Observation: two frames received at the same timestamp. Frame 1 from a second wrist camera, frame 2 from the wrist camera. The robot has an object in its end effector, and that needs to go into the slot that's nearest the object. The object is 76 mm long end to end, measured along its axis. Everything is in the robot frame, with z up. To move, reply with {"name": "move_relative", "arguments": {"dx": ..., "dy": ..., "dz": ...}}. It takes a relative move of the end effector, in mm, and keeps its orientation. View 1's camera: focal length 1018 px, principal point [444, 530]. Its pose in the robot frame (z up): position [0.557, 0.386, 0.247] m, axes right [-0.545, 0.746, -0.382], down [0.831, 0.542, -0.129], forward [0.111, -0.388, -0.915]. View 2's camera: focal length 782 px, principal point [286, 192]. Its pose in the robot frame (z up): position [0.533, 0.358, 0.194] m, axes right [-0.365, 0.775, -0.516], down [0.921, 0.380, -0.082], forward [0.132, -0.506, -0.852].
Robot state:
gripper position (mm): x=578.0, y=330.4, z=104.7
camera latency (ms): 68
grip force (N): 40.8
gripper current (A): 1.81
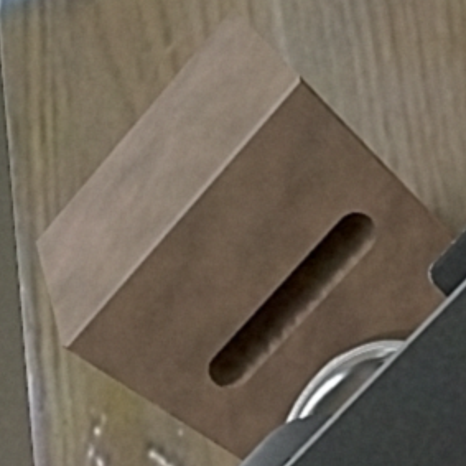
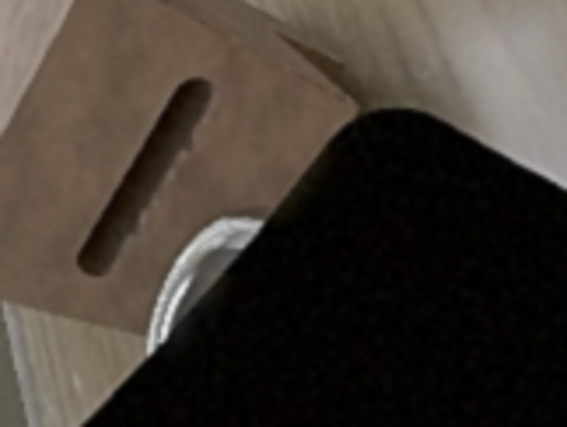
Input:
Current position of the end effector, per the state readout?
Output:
x=578.0, y=330.4, z=104.7
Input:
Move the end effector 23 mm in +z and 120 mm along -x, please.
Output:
{"name": "move_relative", "arguments": {"dx": -120.0, "dy": 0.0, "dz": 23.0}}
